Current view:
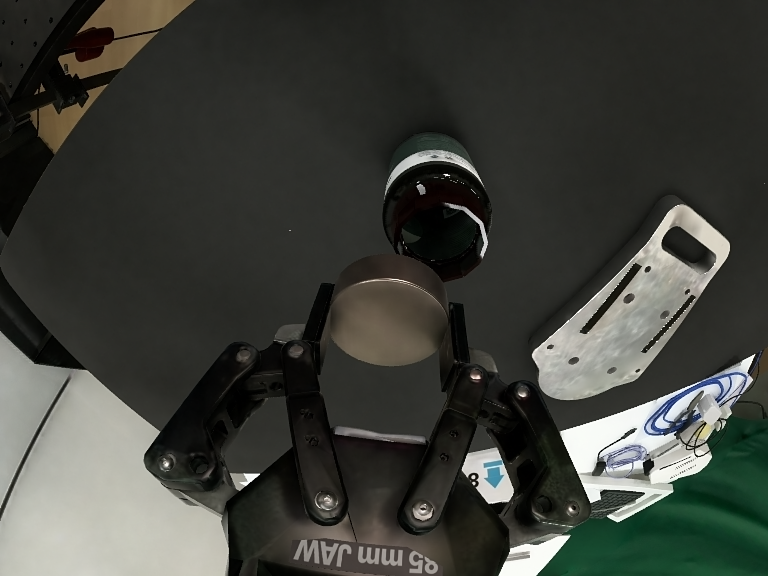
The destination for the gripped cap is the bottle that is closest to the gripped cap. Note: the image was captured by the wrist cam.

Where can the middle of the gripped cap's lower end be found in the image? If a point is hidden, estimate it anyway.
(389, 301)
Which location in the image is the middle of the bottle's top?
(441, 245)
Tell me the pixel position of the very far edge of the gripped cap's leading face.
(392, 339)
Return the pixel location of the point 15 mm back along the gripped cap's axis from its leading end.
(387, 323)
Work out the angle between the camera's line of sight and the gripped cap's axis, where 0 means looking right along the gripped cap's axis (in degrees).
42 deg
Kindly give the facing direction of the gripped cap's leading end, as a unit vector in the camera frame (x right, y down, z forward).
[0.07, -0.64, 0.77]
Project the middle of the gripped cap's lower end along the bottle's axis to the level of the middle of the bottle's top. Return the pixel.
(392, 268)
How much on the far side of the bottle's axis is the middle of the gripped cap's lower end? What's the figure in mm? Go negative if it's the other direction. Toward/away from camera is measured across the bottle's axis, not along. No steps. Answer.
14.1
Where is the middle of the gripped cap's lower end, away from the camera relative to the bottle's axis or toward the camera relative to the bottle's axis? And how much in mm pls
Away, 14.1 mm
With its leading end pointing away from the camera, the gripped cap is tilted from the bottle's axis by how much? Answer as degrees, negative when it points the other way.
-1
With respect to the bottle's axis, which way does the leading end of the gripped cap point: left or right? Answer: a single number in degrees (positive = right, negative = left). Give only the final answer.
1
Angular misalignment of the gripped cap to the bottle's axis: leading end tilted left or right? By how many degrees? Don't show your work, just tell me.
Right, 1 deg
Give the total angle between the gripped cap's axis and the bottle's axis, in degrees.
1 deg
